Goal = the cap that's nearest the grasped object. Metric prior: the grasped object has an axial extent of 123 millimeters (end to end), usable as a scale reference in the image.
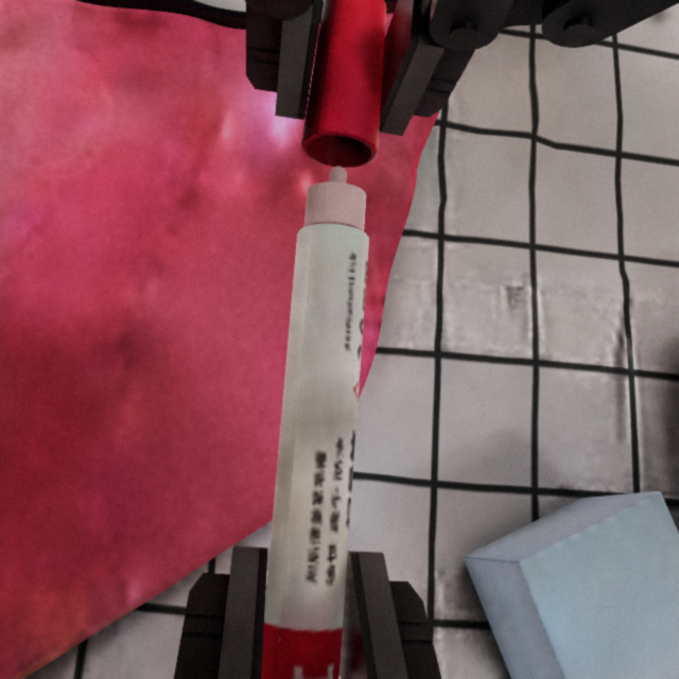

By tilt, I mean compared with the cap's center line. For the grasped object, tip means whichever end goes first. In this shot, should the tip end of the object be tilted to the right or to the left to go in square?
It should be tilted to the right.
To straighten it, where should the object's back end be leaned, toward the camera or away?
It should be leaned toward the camera.
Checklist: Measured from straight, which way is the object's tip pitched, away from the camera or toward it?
The tip is pitched 2° toward the camera.
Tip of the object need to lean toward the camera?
No
